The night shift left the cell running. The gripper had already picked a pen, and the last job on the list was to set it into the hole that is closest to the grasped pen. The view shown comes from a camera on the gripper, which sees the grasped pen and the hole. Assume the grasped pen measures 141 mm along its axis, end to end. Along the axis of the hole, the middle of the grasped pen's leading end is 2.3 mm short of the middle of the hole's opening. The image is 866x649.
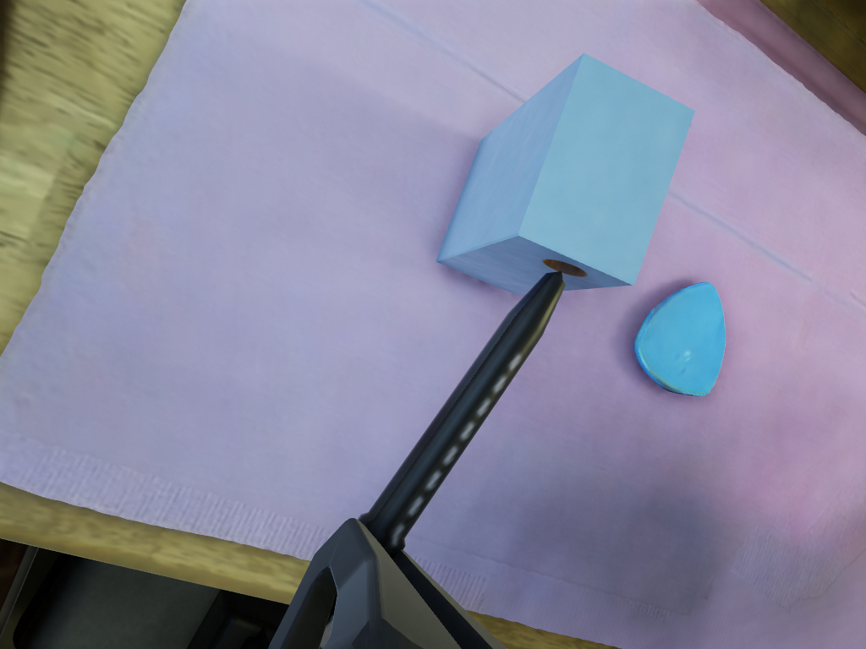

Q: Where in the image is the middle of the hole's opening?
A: [564, 268]
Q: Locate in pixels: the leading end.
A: [561, 271]
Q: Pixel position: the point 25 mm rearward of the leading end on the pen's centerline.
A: [506, 351]
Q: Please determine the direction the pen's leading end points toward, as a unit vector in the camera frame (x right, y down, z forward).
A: [0.57, -0.81, 0.13]
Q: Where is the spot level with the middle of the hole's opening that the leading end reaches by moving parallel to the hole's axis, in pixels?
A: [564, 262]
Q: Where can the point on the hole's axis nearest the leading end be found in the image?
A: [561, 276]
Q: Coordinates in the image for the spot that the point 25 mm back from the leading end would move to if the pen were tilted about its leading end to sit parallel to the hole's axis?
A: [528, 363]
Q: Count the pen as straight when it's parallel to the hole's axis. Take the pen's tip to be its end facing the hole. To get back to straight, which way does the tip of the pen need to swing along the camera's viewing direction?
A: Toward the camera
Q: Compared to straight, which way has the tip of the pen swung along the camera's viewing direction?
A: Away from the camera
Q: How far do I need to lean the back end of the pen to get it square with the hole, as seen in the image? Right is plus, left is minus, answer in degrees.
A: 14°
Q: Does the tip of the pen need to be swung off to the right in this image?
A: No.
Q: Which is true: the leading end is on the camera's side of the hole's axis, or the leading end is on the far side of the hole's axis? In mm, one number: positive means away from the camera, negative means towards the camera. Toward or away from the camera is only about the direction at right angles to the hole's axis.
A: -5.9
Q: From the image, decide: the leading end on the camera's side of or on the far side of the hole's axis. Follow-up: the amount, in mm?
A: 5.9 mm to the camera's side
